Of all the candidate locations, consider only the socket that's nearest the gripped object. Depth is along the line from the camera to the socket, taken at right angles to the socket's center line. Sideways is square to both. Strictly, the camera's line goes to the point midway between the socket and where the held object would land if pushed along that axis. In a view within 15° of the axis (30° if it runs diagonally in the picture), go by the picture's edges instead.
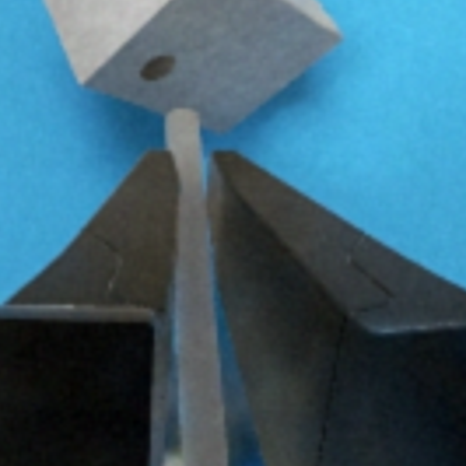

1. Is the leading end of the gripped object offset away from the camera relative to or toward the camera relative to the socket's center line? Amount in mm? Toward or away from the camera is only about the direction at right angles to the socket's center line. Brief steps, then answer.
Leading end at (181, 116), socket at (158, 68)
Gap along the axis ≈ 8.9 mm
Pushed straight in, it lands at (163, 79)
Its miss has a component of 12.5 px away from the camera
Scale that way ≈ 3.01 px/mm
Offset = 12.5 / 3.01 = 4.2 mm
So: 4.2 mm away
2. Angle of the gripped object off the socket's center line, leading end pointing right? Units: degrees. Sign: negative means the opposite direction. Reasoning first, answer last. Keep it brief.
Leading end at (181, 116)
30 mm back along its center line: (193, 275)
If it were straight, that would be at (257, 263)
The difference has a component of 62.1 px left
At about 6.4 px/mm, that's 62.1 / 6.4 = 9.7 mm
Its back end leans asin(9.7 / 30) = 19° that way, so its leading end points right
So: 19
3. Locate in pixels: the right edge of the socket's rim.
(175, 59)
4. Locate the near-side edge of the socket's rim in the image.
(153, 58)
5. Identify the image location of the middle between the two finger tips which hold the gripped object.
(183, 180)
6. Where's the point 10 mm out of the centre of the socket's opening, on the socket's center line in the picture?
(179, 109)
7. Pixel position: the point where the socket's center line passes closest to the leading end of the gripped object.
(177, 105)
